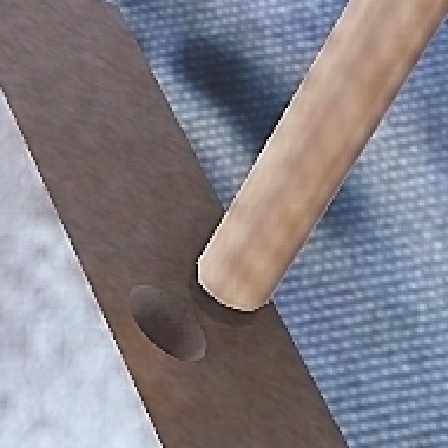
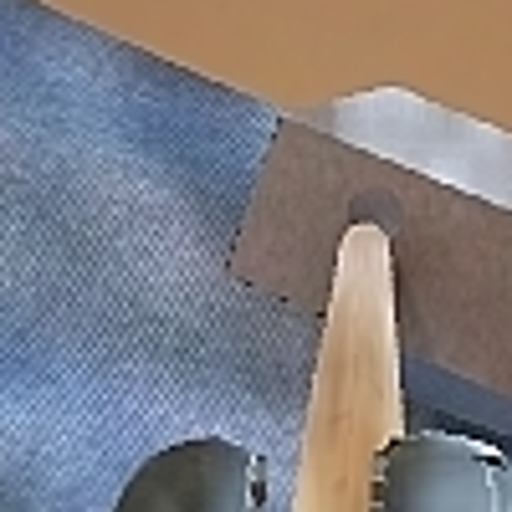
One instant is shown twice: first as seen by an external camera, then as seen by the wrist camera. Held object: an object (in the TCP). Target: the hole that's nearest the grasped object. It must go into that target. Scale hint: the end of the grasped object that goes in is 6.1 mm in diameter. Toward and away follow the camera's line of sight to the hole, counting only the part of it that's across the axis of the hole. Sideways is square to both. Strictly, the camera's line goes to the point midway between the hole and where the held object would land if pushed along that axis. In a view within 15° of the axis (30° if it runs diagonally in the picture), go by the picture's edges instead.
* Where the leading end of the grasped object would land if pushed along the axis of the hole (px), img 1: (198, 320)
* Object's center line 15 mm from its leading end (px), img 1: (325, 127)
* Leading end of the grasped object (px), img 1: (225, 294)
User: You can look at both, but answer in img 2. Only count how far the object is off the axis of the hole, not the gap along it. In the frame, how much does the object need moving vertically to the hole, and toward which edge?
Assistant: 3.1 mm, toward the top edge
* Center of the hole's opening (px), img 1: (167, 322)
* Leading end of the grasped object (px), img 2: (365, 247)
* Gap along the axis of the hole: 3.2 mm
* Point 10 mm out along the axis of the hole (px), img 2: (355, 222)
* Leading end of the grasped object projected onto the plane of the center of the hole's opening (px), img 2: (371, 244)
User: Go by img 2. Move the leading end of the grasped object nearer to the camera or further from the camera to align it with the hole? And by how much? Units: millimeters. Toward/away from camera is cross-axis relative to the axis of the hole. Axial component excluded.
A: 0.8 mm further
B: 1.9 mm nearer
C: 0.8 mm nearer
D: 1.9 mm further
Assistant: B
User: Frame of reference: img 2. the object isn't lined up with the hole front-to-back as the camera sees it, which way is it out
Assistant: back, away from the camera
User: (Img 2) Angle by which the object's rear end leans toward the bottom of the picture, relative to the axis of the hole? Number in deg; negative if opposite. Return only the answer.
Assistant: 6
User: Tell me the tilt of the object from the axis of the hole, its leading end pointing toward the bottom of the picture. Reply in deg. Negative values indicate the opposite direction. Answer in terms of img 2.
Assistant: -6
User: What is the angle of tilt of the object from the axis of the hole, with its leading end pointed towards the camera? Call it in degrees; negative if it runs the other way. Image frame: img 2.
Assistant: -12
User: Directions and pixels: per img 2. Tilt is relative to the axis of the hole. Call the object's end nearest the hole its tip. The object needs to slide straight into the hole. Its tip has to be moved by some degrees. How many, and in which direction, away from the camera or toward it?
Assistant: 12 degrees, toward the camera.
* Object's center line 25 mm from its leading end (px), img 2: (363, 275)
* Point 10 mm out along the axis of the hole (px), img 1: (255, 236)
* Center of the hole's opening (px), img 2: (375, 213)
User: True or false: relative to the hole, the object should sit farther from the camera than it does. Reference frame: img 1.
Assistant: False
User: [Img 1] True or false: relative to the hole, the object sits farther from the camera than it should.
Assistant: True
